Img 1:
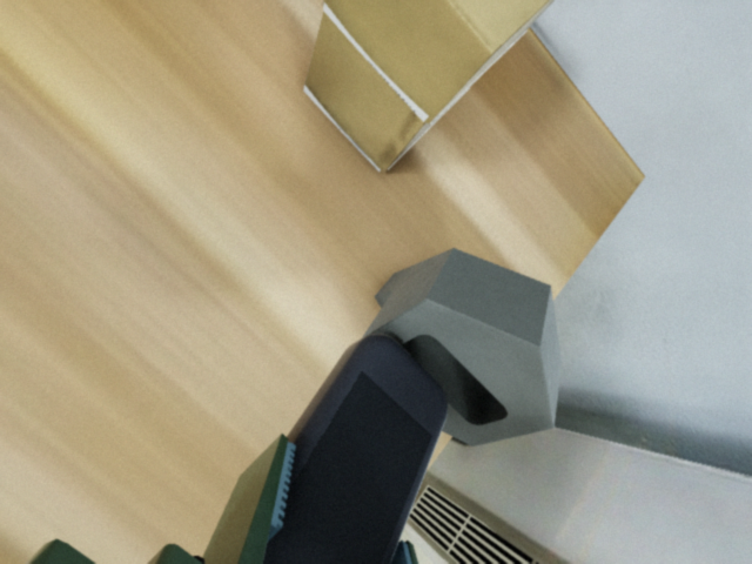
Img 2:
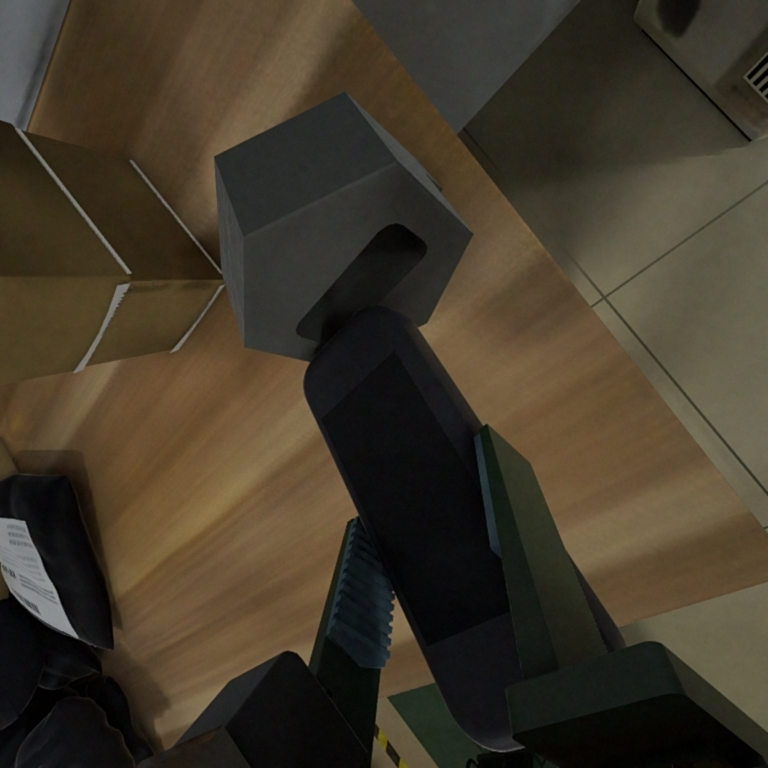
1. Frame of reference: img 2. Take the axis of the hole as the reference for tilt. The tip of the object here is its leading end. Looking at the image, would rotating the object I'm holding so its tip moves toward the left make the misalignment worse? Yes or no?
Yes

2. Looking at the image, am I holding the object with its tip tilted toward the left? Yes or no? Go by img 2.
Yes

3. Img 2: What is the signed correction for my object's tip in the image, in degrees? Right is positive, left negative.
3°

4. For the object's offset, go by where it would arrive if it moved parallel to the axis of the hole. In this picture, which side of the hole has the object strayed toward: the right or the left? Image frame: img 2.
It has strayed toward the left.

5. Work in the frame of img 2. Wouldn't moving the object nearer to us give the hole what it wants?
Yes

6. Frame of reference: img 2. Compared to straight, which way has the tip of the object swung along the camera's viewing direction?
Toward the camera
